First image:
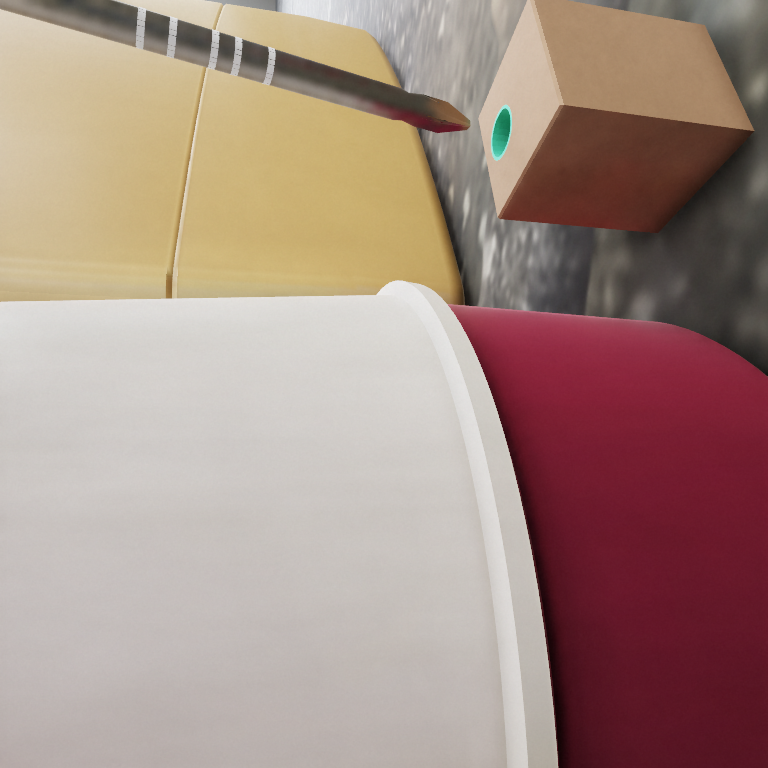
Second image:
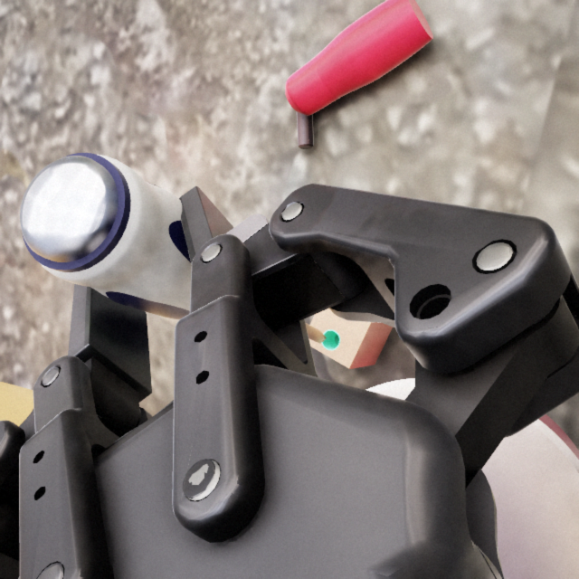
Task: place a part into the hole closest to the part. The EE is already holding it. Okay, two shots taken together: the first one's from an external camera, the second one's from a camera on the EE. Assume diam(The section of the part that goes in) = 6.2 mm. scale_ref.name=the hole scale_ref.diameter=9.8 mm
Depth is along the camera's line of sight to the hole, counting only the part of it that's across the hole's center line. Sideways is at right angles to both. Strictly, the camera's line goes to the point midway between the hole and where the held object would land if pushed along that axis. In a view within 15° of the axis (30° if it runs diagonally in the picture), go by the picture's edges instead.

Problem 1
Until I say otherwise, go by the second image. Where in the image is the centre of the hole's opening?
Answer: (330, 340)

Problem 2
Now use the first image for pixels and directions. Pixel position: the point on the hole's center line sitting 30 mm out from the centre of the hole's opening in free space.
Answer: (367, 116)

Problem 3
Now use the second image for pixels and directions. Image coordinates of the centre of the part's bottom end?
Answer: (324, 339)

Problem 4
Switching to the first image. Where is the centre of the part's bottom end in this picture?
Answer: (470, 125)

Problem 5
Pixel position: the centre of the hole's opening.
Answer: (501, 133)

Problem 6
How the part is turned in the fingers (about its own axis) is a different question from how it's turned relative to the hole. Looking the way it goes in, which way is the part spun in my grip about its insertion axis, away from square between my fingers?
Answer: Counterclockwise

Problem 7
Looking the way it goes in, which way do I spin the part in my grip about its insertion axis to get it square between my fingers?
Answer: Clockwise

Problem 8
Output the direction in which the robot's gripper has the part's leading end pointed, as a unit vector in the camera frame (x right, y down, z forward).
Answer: [0.91, 0.07, 0.41]

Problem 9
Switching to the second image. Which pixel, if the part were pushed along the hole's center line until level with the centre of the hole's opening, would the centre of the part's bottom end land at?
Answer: (329, 339)

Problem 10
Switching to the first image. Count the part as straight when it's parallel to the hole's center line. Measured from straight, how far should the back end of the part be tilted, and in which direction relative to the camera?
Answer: 10°, away from the camera

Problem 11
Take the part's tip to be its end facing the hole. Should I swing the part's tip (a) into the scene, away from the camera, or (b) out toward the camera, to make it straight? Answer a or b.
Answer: b

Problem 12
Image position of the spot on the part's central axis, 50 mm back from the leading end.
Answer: (238, 57)

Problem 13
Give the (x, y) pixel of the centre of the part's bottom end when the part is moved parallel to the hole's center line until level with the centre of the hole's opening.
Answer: (500, 129)

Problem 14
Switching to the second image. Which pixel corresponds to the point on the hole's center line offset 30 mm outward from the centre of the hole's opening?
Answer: (307, 341)

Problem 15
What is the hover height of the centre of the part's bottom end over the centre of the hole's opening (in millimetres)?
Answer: 7.0 mm

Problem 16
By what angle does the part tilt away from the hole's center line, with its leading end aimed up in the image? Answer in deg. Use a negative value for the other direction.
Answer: -9

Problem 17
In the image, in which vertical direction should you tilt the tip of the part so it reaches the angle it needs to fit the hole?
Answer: Up

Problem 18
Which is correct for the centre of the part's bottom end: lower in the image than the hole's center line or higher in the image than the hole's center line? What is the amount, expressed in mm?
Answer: Higher, 0.6 mm

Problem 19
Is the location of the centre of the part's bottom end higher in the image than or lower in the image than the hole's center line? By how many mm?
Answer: Higher, 0.6 mm
